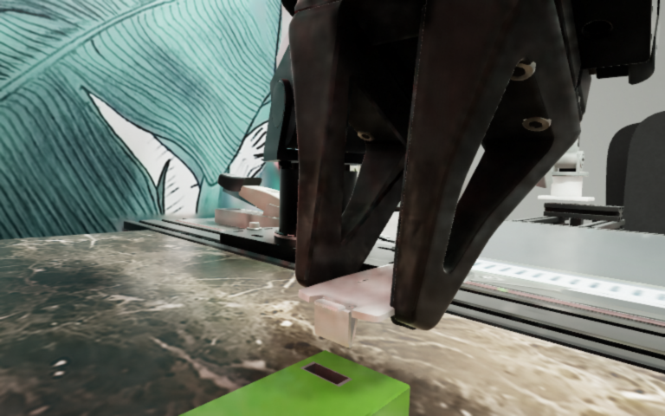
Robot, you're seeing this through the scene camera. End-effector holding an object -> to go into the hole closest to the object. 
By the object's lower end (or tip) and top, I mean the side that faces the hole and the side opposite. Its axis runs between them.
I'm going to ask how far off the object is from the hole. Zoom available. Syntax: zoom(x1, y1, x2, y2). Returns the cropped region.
zoom(250, 246, 420, 416)
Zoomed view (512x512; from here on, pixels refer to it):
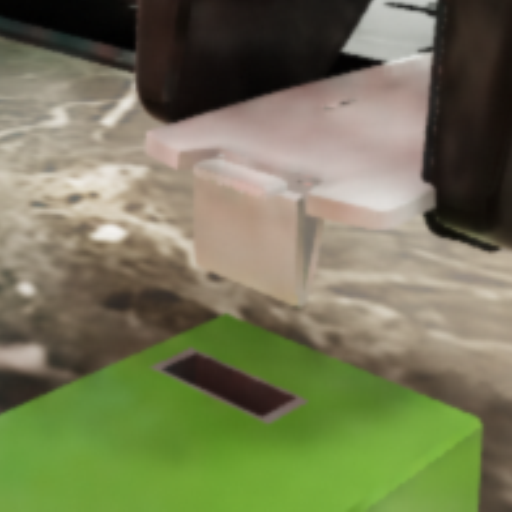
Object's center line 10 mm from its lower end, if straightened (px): (255, 160)
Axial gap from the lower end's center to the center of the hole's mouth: 11 mm
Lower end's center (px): (250, 285)
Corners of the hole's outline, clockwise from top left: (161, 369), (196, 352), (296, 398), (262, 417)
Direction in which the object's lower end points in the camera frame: [-0.05, 0.99, 0.09]
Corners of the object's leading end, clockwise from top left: (193, 268), (210, 261), (311, 302), (295, 310)
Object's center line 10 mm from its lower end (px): (256, 161)
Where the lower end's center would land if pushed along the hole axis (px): (245, 420)
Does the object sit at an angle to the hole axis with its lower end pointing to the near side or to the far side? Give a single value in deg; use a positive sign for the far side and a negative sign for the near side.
1
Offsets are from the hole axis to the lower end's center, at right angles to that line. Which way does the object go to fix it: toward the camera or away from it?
Away from the camera, 6 mm.
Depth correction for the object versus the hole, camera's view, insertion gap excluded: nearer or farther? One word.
farther
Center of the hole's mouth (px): (227, 383)
